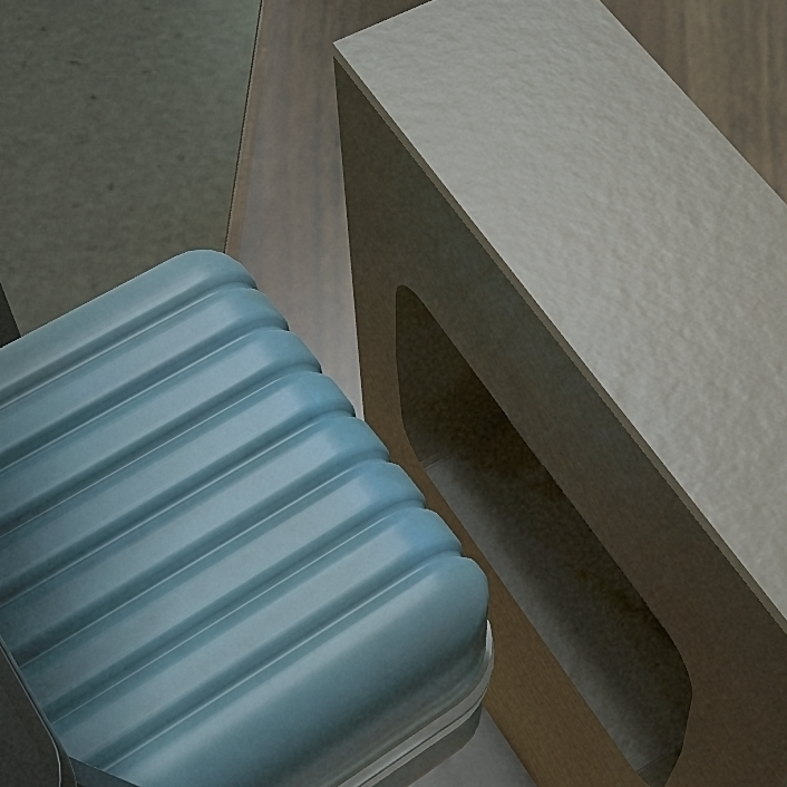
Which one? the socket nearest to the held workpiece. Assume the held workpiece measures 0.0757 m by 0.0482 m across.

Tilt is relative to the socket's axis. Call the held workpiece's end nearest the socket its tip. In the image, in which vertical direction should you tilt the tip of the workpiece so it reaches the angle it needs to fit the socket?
Down
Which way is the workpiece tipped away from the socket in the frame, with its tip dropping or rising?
rising
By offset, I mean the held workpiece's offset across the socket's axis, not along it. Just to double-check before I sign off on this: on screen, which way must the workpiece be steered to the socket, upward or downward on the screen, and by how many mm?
Downward, 19.6 mm
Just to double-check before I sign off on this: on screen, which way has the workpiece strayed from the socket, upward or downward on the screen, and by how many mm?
Upward, 19.6 mm
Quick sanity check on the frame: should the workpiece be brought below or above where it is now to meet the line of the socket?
Below
